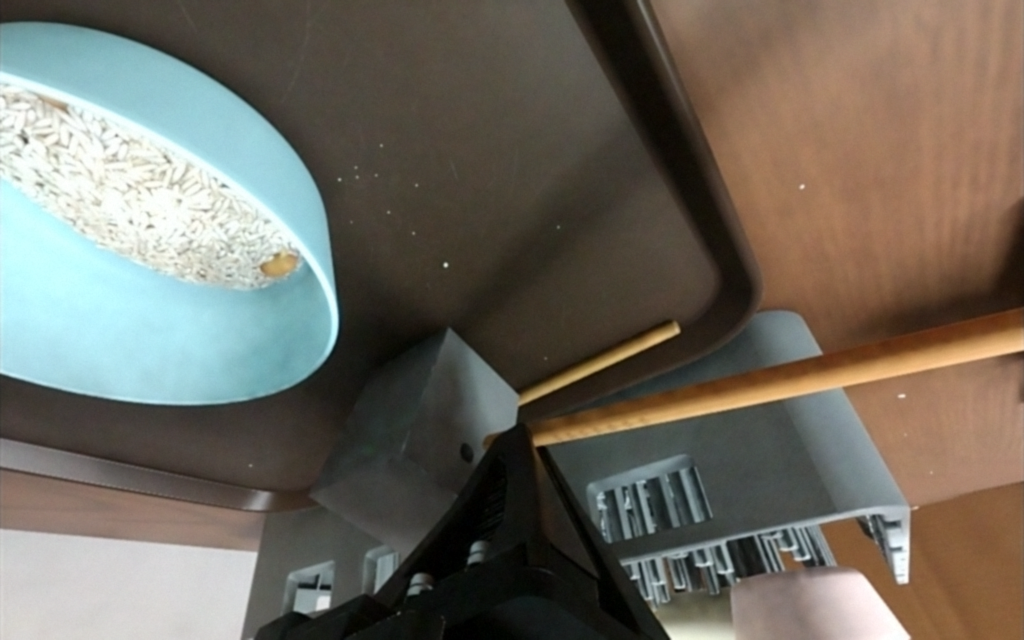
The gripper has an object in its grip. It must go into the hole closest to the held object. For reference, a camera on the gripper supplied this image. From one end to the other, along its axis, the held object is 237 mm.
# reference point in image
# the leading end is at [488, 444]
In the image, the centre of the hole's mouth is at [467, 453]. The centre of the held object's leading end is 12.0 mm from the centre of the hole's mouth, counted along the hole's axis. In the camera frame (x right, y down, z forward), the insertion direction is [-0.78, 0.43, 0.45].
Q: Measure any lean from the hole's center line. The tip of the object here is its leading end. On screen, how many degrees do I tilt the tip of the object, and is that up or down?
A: 6.2°, down

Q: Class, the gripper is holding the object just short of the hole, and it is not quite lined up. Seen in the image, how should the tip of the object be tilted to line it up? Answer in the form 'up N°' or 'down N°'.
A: down 6.2°

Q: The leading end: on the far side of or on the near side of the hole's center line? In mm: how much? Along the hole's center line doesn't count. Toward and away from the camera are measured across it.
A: 0 mm

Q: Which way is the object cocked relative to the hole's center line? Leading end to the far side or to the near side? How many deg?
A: far side, 14.8°

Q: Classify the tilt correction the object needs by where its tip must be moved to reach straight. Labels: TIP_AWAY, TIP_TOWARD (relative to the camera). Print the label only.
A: TIP_TOWARD

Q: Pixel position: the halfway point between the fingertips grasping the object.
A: [518, 441]

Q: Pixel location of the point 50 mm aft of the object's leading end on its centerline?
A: [582, 424]

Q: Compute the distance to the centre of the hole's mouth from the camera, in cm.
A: 19.6 cm

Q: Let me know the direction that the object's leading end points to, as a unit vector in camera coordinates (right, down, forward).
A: [-0.66, 0.32, 0.68]

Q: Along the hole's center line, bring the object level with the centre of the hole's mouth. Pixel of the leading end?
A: [466, 453]

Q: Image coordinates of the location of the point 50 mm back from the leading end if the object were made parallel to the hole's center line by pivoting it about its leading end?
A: [594, 401]
